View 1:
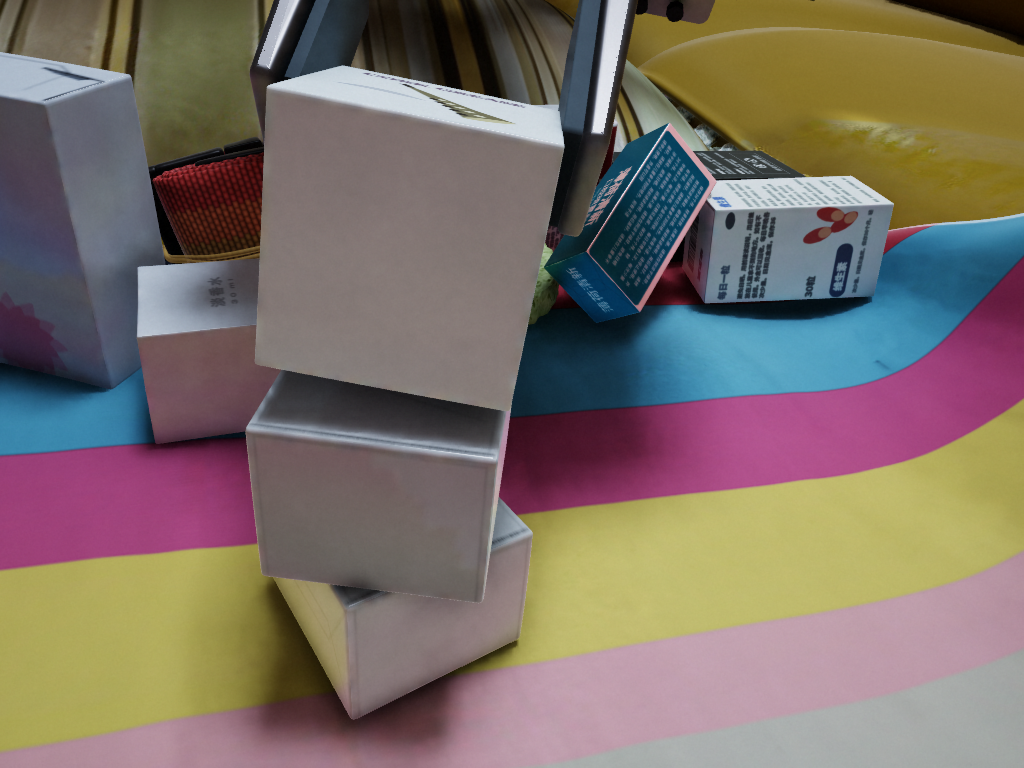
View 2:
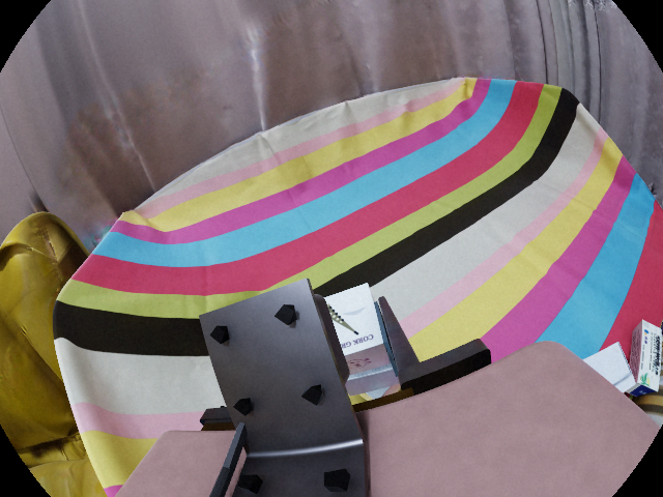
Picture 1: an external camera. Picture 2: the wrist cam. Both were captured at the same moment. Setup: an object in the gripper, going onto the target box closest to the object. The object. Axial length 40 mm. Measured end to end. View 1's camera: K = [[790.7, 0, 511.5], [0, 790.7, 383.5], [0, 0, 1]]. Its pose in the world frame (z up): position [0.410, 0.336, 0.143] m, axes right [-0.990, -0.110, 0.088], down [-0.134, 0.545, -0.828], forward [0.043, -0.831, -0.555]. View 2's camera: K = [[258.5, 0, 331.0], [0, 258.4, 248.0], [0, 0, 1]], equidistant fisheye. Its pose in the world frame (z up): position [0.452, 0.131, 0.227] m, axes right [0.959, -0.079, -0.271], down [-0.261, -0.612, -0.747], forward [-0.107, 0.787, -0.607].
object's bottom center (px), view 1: (404, 339)
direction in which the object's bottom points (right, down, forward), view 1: [-0.18, 0.88, 0.44]
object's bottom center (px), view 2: (359, 344)
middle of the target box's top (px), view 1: (400, 366)
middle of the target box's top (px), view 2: (361, 347)

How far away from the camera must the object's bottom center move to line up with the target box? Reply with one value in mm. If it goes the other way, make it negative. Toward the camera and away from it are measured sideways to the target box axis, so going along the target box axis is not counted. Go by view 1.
-0.5

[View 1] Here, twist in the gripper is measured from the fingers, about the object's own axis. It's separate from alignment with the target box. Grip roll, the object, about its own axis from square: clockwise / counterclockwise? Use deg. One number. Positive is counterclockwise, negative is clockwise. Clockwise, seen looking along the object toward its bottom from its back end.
-0.3

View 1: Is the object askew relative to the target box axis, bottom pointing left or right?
left

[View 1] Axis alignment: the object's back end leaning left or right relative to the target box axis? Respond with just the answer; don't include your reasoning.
right
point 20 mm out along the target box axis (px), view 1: (401, 262)

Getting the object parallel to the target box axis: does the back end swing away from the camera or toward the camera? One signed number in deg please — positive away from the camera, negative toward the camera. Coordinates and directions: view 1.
-6.7
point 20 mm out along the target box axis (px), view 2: (356, 332)
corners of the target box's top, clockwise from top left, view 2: (330, 328), (382, 314), (397, 367), (337, 382)
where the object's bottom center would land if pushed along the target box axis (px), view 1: (403, 364)
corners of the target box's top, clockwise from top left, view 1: (323, 294), (522, 317), (502, 460), (240, 429)
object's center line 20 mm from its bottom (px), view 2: (351, 333)
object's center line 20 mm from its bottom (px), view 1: (419, 227)
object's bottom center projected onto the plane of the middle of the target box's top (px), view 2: (361, 347)
